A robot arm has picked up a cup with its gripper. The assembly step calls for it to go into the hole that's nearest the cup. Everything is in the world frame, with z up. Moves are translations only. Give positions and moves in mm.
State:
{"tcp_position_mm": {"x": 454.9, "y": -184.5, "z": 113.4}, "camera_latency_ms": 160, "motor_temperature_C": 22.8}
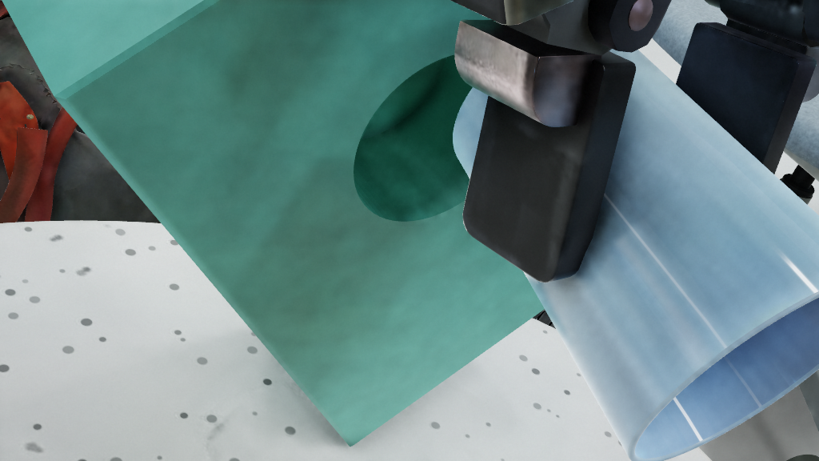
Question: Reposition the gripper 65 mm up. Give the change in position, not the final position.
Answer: {"x": 0.0, "y": 0.0, "z": 65.0}
